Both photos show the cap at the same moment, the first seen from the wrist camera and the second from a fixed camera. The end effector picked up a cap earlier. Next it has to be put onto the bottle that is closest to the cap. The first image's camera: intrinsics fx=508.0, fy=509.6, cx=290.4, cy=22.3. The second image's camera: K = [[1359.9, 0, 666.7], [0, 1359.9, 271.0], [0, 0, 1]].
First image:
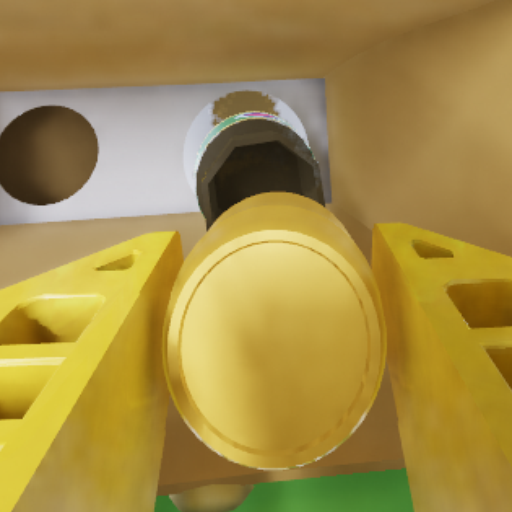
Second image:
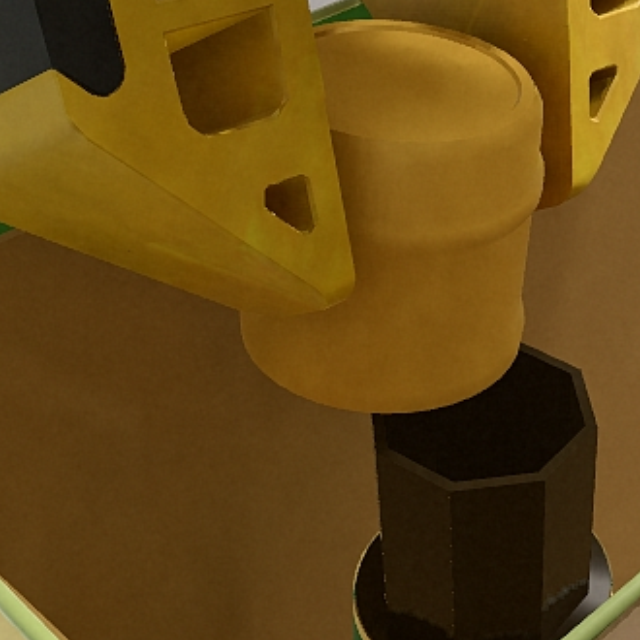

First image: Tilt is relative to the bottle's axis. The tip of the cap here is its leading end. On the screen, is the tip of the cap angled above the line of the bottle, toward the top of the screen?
No
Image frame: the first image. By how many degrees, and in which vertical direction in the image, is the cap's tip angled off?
2° down
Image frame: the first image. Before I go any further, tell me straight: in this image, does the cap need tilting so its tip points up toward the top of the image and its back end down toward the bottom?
Yes
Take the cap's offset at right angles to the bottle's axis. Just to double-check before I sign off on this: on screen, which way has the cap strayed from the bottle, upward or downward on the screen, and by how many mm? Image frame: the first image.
Downward, 14.8 mm
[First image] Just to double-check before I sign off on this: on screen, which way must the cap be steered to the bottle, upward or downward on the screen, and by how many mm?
Upward, 14.8 mm
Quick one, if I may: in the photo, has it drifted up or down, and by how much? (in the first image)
Down, 14.8 mm
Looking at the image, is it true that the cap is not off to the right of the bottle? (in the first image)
No
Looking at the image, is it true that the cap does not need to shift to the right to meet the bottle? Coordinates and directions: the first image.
Yes
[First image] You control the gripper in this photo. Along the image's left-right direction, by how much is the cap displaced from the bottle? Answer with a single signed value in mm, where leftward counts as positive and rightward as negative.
-2.5 mm
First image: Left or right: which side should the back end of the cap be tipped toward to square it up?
Right
